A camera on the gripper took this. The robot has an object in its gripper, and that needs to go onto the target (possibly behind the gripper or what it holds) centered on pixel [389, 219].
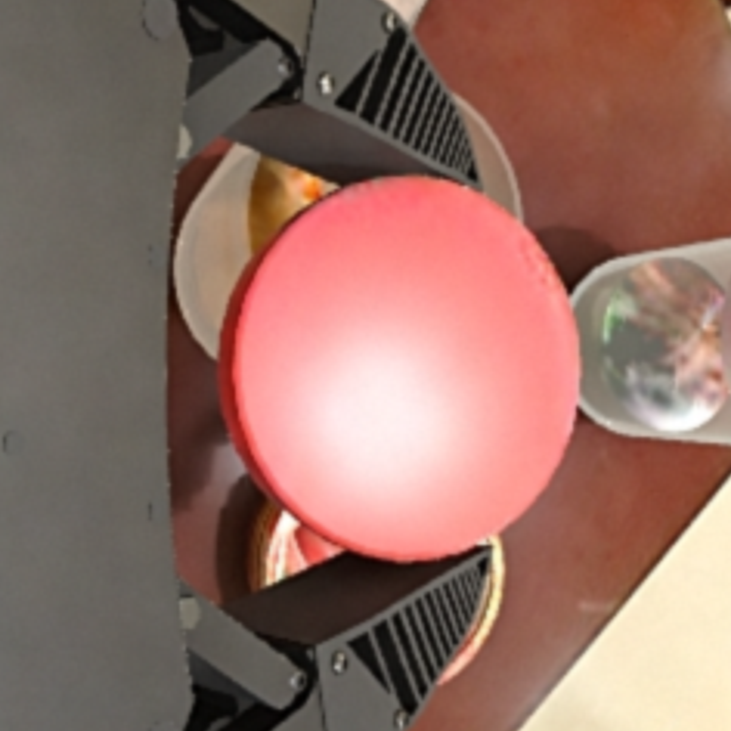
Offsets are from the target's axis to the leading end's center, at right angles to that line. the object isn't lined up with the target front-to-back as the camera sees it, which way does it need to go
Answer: back, away from the camera
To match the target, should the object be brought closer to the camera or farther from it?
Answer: Farther
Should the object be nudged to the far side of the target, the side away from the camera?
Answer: Yes
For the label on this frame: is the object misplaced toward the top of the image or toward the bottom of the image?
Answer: Bottom
